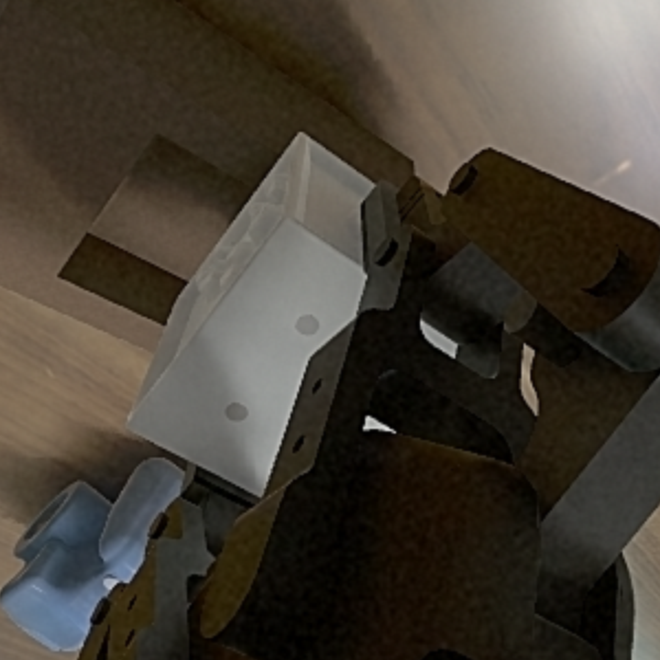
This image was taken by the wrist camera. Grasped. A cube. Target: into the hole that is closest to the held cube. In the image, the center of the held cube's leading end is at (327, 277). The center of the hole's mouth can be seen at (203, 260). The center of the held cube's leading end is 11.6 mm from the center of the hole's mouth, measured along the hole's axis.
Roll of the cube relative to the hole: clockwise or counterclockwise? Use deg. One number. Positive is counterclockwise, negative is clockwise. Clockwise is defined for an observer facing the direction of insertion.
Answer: 0
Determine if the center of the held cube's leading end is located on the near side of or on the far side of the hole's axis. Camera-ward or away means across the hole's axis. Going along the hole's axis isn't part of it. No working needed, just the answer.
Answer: near side
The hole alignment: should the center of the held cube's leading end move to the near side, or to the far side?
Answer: far side
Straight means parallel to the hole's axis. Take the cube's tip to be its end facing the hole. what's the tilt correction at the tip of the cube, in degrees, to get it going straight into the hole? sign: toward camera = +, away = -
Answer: +15°
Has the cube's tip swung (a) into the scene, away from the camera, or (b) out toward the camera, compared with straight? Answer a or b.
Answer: a
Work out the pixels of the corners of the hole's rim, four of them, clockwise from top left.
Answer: (156, 132), (350, 245), (239, 360), (56, 276)
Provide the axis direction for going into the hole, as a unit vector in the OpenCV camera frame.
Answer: [-0.06, -0.66, 0.75]
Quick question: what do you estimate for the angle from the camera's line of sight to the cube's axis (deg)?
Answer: 26°
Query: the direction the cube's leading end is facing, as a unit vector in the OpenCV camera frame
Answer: [-0.09, -0.44, 0.89]
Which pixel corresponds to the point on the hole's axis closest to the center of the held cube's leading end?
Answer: (196, 291)
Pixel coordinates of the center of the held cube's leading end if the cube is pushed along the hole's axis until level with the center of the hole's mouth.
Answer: (329, 247)
